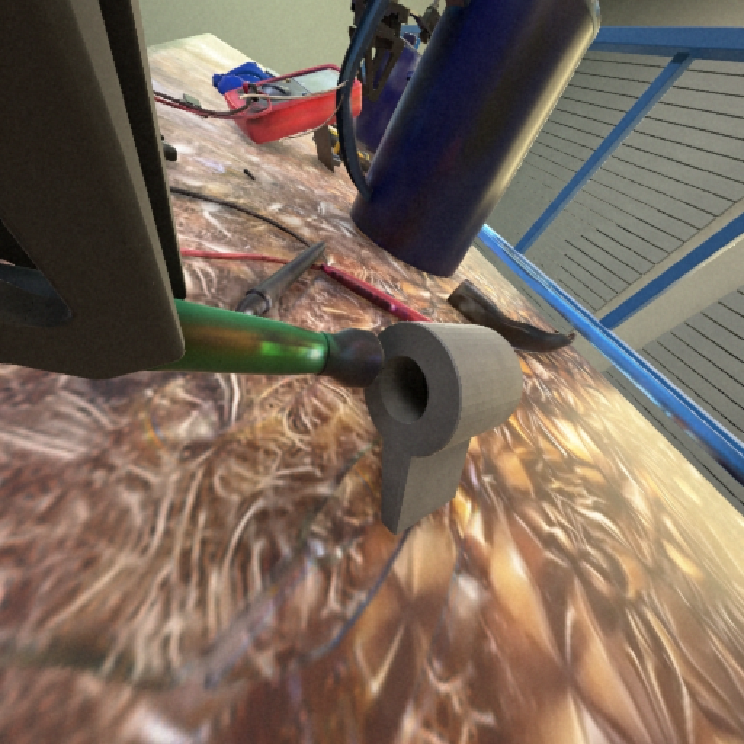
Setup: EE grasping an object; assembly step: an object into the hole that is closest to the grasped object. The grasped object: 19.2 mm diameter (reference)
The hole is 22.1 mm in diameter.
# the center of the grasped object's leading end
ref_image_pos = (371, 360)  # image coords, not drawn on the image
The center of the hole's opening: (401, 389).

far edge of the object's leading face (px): (358, 362)
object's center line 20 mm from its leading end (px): (317, 353)
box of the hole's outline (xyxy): [379, 355, 428, 423]
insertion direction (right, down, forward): [0.79, -0.08, 0.60]
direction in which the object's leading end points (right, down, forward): [0.78, 0.07, 0.62]
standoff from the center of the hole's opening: 4.4 mm
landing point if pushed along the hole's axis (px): (381, 359)
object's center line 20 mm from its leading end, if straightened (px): (317, 364)
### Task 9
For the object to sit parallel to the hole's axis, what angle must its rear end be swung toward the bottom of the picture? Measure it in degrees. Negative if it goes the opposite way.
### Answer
9
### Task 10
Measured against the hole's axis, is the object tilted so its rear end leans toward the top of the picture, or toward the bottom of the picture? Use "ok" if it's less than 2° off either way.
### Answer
up
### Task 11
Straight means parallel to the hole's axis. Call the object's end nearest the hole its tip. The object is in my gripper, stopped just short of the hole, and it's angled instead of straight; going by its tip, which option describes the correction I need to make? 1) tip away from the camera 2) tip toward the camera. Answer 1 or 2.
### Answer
2
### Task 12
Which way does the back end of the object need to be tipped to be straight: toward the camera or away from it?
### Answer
The back end needs to be tipped away from the camera.
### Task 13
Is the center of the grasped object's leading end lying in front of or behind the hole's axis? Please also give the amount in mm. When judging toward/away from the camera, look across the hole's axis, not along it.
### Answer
behind, 8.3 mm
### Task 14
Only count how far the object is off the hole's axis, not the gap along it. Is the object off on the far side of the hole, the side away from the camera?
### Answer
Yes
